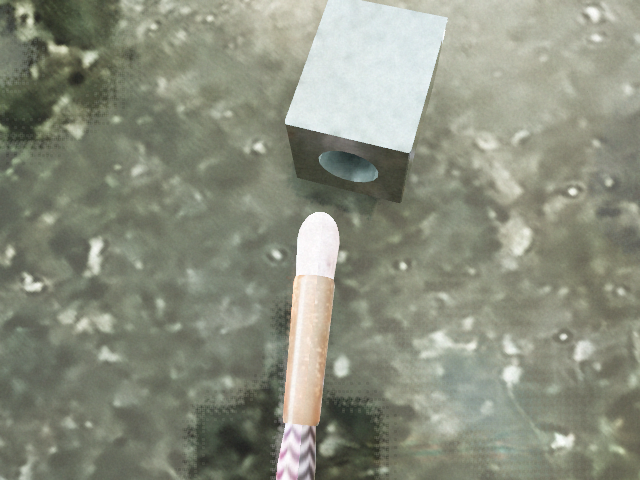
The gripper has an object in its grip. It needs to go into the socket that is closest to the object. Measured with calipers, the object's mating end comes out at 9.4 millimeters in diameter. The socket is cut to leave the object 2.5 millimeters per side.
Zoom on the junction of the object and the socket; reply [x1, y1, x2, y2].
[180, 120, 440, 380]
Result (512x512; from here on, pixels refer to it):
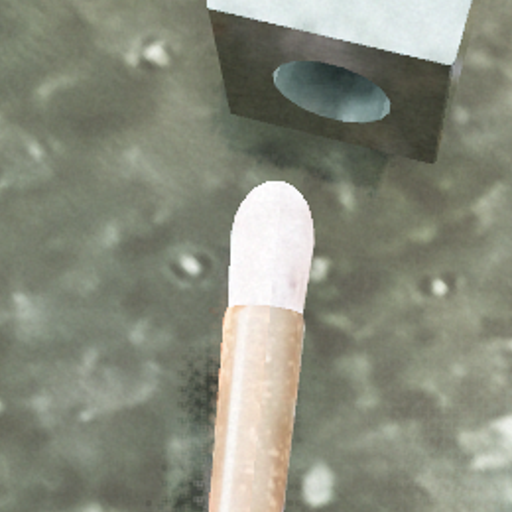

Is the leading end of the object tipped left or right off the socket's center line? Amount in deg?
left, 11.6 deg

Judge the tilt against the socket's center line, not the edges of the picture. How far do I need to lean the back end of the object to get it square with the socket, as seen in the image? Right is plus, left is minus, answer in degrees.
-11.6°

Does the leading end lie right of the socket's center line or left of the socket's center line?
left

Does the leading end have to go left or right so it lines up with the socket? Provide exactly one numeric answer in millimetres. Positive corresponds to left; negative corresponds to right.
-2.8

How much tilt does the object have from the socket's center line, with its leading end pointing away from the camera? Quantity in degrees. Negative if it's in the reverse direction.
-2.4

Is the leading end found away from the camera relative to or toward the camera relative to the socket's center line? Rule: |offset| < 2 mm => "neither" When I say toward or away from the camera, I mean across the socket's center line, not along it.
neither
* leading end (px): [278, 182]
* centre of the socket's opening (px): [331, 92]
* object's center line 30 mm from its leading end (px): [253, 441]
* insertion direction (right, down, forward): [0.29, -0.91, 0.30]
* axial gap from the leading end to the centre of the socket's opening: 13.0 mm
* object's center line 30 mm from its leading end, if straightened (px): [199, 429]
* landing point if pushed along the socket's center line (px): [309, 85]
